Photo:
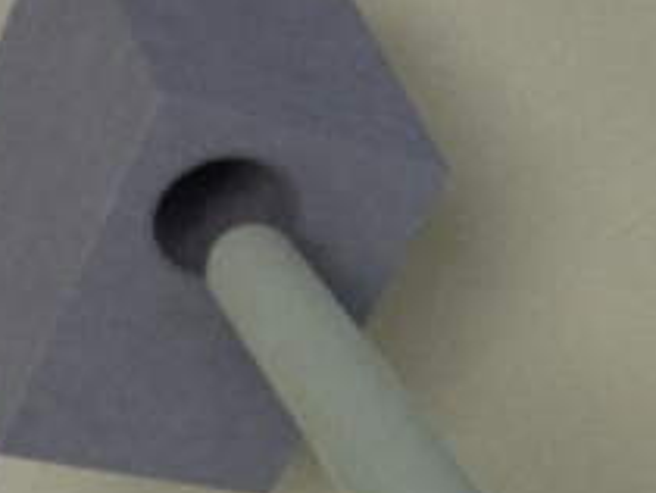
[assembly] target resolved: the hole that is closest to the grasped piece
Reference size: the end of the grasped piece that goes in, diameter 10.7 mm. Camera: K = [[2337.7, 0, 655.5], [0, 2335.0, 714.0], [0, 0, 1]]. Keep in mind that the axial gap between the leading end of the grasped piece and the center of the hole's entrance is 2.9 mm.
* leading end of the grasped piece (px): [239, 251]
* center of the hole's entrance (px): [223, 217]
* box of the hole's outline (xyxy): [152, 157, 292, 275]
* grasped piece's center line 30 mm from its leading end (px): [372, 439]
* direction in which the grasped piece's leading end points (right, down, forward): [-0.53, -0.73, 0.43]
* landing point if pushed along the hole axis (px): [232, 234]
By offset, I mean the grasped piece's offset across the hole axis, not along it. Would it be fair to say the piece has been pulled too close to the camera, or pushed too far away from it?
pushed
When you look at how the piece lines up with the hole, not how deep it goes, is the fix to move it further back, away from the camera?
No
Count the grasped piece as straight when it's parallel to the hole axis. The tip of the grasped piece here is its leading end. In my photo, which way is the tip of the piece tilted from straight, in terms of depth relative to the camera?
Toward the camera
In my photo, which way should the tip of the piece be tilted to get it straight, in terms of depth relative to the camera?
Away from the camera
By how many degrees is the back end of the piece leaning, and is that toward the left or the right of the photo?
8°, toward the right.
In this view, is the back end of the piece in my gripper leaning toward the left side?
No
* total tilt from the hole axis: 12°
